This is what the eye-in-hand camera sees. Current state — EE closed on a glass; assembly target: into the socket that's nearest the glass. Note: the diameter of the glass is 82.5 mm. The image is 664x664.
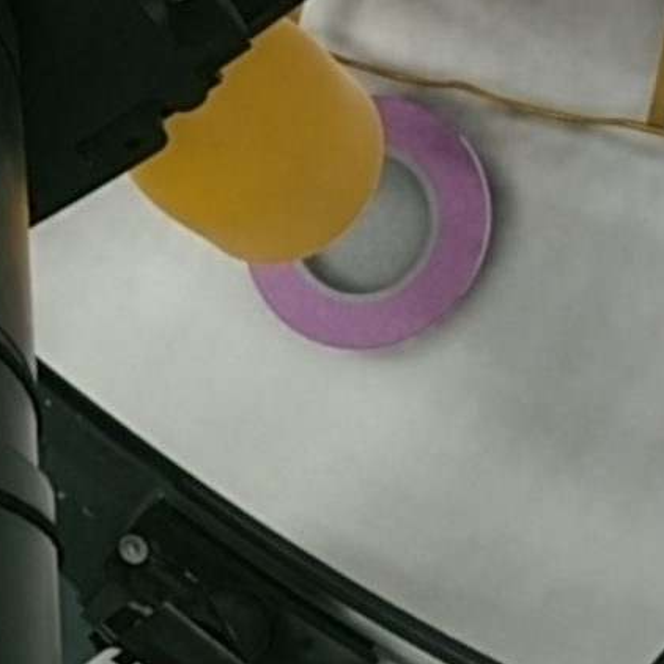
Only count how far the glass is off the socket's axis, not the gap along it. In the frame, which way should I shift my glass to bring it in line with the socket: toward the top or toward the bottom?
bottom

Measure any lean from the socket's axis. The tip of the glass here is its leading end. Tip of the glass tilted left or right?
Right

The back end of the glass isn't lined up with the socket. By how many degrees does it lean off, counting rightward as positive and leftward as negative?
-4°

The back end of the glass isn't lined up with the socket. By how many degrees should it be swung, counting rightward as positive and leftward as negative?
+4°

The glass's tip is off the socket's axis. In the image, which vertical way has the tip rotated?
Down

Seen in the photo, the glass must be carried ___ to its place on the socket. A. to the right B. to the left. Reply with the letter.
B

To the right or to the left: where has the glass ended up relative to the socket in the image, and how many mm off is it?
To the right, 10 mm

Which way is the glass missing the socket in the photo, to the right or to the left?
It's missing it to the right.
